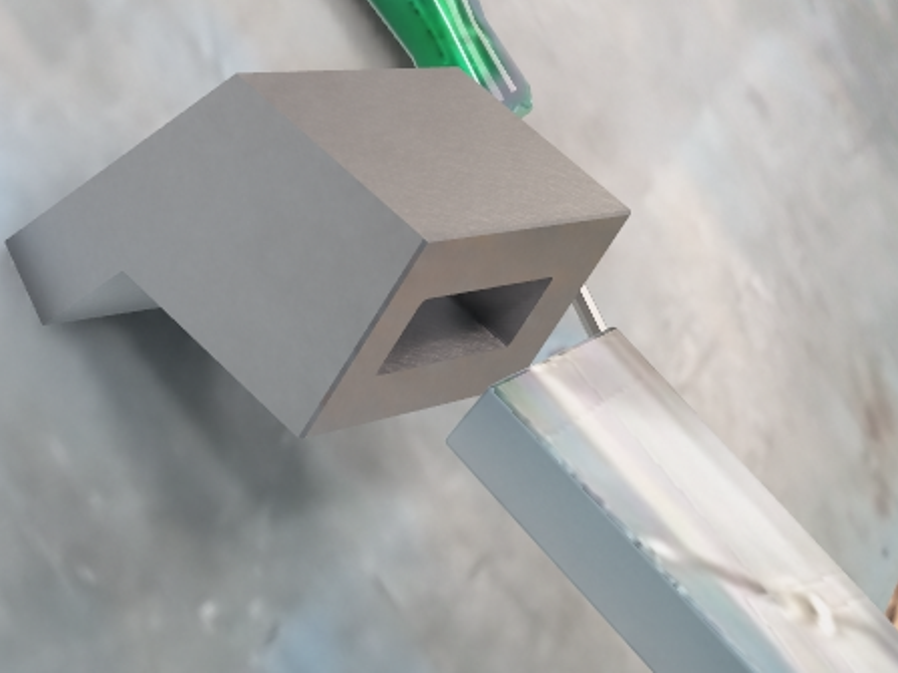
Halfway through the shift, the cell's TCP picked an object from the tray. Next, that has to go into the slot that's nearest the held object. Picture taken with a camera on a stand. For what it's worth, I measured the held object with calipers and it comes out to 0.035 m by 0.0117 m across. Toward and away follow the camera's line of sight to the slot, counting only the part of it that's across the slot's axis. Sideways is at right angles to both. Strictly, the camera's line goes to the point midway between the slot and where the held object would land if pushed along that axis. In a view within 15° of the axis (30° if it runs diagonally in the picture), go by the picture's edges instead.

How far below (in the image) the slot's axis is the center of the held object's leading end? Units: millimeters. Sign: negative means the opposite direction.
-0.1
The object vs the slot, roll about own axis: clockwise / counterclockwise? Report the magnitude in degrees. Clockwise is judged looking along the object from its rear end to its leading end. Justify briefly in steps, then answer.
Across its leading end, its midline runs from (504, 405) to (553, 348)
Matched to the slot, that would run from (502, 406) to (555, 348)
So it's rolled about 6° counterclockwise
=> 6° counterclockwise
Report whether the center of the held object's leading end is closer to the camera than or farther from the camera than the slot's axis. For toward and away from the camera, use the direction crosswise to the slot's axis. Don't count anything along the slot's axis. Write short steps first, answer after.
Leading end at (528, 377), slot at (467, 324)
Gap along the axis ≈ 14.8 mm
Pushed straight in, it lands at (451, 308)
Its miss has a component of 22.9 px closer to the camera
Scale that way ≈ 2.49 px/mm
Offset = 22.9 / 2.49 = 9.2 mm
=> closer
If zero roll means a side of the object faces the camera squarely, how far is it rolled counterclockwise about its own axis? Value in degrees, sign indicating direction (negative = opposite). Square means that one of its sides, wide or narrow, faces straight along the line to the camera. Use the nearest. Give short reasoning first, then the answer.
Across its leading end, its midline runs from (504, 405) to (553, 348)
Square to the camera, that would run from (496, 406) to (560, 348)
So it's rolled about 31° counterclockwise
=> 31
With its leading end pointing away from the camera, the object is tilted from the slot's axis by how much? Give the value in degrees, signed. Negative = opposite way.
-6
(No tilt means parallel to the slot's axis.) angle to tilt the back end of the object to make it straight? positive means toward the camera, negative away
+6°
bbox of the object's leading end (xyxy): [435, 322, 615, 436]
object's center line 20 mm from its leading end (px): (629, 487)
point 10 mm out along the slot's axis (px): (518, 370)
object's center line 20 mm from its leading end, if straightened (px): (637, 474)
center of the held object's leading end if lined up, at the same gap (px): (543, 392)
